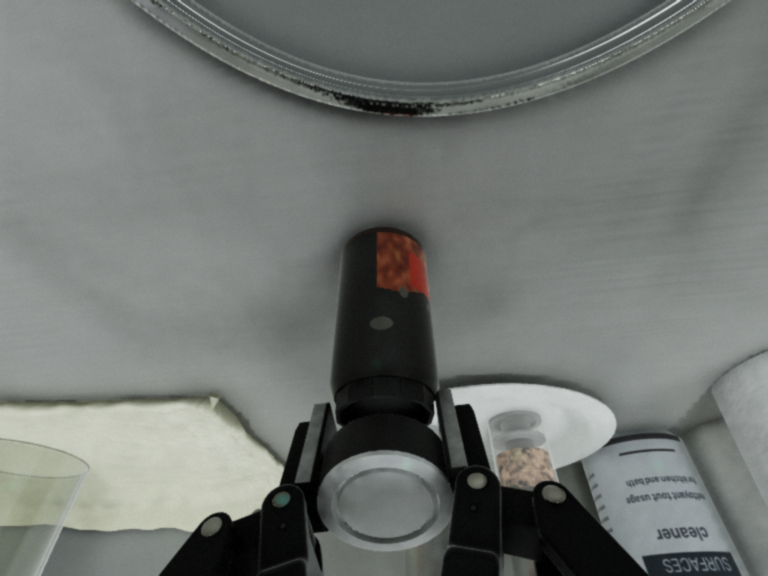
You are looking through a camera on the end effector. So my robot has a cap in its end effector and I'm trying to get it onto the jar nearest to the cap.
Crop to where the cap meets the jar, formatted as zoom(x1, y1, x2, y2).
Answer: zoom(280, 356, 500, 576)
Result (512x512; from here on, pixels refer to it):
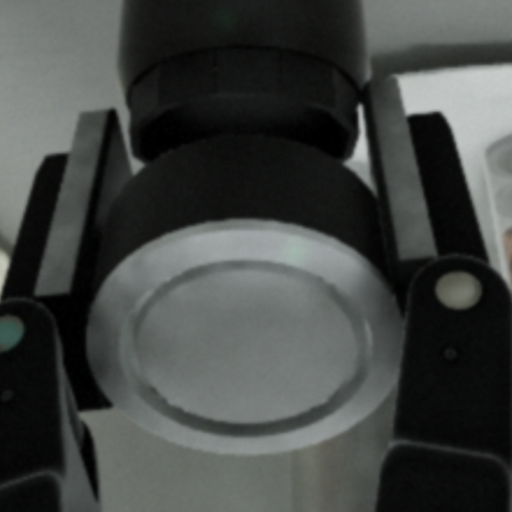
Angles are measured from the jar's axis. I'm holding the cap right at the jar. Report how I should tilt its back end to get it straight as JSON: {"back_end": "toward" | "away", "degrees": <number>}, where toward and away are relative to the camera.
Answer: {"back_end": "away", "degrees": 25}
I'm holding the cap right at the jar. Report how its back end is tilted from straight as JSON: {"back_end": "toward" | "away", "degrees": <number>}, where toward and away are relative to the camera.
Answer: {"back_end": "toward", "degrees": 25}
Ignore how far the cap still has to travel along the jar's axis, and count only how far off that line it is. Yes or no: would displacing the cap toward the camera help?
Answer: Yes
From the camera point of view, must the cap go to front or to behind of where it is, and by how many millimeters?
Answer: To front, 2 mm
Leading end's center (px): (245, 247)
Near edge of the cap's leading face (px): (245, 133)
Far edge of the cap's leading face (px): (246, 347)
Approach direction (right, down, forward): [-0.01, -0.75, 0.66]
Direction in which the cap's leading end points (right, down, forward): [0.00, -0.40, 0.92]
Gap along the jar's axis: 15 mm
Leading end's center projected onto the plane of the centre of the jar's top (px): (244, 148)
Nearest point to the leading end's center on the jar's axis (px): (244, 243)
